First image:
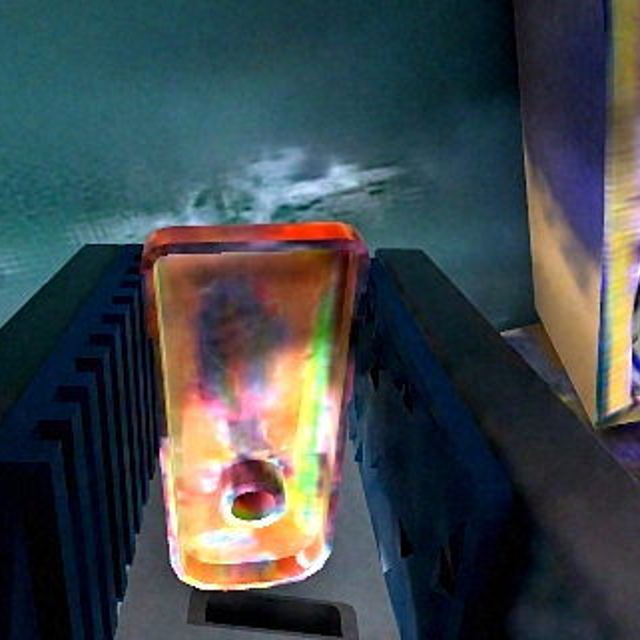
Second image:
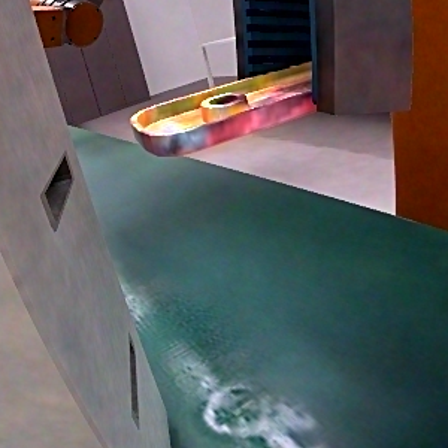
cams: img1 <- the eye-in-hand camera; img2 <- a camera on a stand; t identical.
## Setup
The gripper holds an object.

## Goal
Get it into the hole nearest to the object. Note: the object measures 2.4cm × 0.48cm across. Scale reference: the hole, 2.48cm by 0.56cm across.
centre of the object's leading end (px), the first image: (250, 573)
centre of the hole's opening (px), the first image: (274, 613)
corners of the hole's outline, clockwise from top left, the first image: (207, 590), (339, 606), (342, 637), (204, 621)
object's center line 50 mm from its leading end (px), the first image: (254, 321)
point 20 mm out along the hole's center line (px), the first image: (299, 548)
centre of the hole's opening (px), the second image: (60, 185)
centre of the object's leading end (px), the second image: (138, 138)
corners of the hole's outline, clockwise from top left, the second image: (64, 155), (72, 179), (56, 224), (44, 193)
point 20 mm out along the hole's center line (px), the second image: (162, 157)
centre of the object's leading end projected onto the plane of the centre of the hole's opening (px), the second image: (61, 159)
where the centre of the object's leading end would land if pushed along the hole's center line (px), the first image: (233, 627)

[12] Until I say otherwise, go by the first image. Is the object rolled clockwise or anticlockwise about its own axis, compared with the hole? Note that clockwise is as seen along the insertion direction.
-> anticlockwise

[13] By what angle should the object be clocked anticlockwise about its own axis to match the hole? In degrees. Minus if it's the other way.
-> -6

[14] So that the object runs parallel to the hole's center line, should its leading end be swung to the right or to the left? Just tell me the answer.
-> left

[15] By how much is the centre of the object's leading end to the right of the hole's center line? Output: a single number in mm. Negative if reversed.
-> -6

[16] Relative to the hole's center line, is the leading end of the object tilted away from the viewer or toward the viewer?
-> away

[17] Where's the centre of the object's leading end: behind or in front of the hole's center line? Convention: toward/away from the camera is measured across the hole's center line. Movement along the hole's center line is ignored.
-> in front

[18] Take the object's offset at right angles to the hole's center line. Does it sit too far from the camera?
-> No.

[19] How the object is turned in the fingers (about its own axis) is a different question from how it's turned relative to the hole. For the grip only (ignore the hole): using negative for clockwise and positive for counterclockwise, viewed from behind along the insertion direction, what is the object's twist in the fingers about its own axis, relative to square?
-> 5°

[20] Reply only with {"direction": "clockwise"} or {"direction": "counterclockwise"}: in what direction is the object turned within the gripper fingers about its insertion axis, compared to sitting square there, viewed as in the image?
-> {"direction": "counterclockwise"}

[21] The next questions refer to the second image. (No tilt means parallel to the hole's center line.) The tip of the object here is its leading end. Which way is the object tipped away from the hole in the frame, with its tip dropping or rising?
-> dropping

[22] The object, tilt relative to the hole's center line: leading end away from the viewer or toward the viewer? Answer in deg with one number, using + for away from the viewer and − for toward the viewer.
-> -10

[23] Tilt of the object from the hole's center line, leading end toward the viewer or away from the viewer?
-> toward
